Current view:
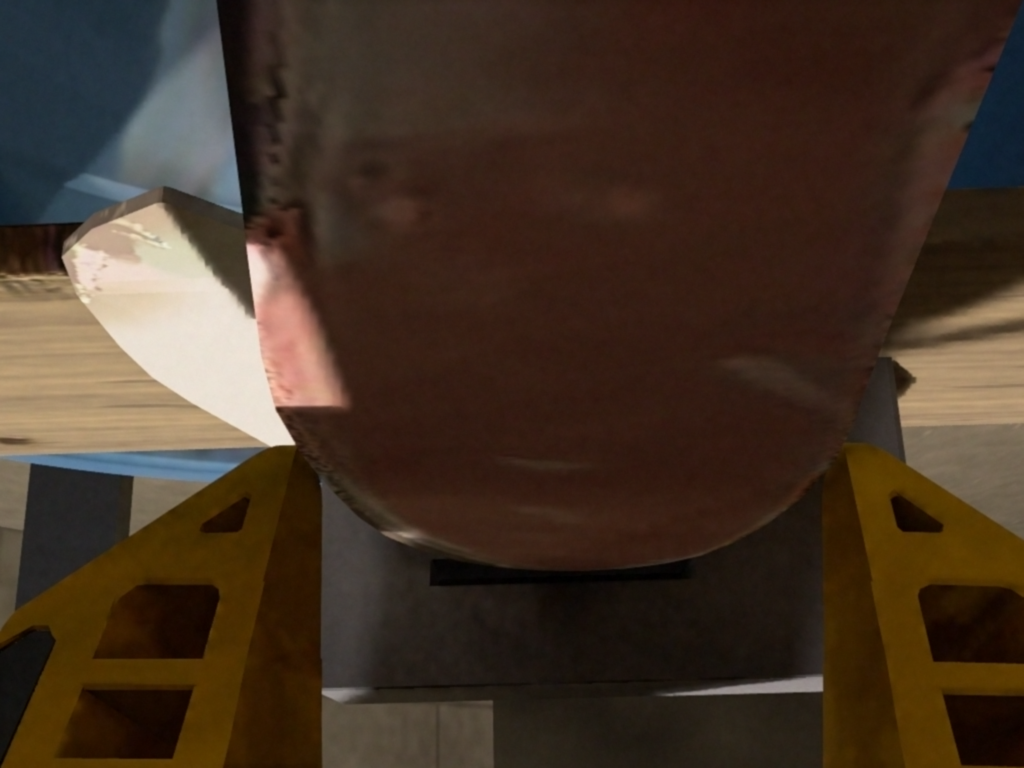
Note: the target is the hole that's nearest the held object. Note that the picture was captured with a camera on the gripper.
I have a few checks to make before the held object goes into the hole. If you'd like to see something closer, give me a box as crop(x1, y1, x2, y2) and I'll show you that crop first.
crop(360, 40, 990, 670)
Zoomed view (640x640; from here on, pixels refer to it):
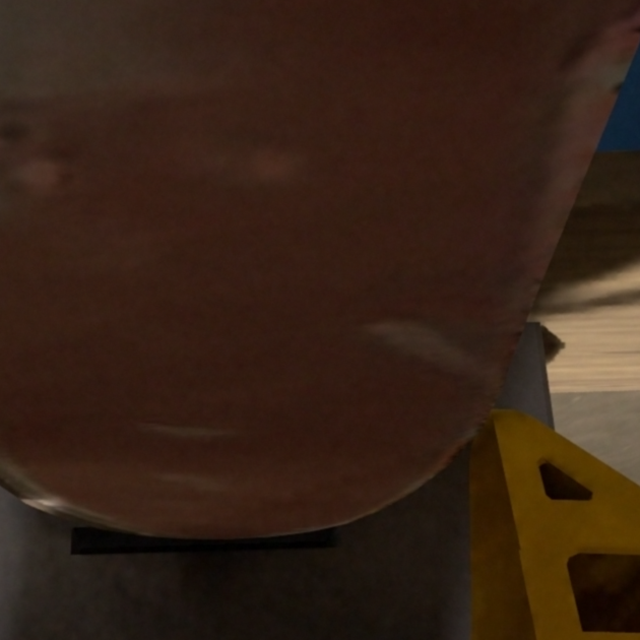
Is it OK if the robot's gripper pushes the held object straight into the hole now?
No. Roll the held object 2.4° counterclockwise, as seen from its rear end. Then guide it straight in.
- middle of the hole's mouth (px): (206, 537)
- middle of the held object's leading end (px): (203, 531)
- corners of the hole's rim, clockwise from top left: (70, 527), (340, 519), (342, 547), (70, 554)
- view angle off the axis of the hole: 10.1°
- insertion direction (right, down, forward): [0.02, 0.32, 0.95]
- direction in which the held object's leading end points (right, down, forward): [0.02, 0.29, 0.96]
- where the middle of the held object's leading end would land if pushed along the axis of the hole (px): (203, 534)
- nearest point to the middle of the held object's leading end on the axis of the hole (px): (206, 534)
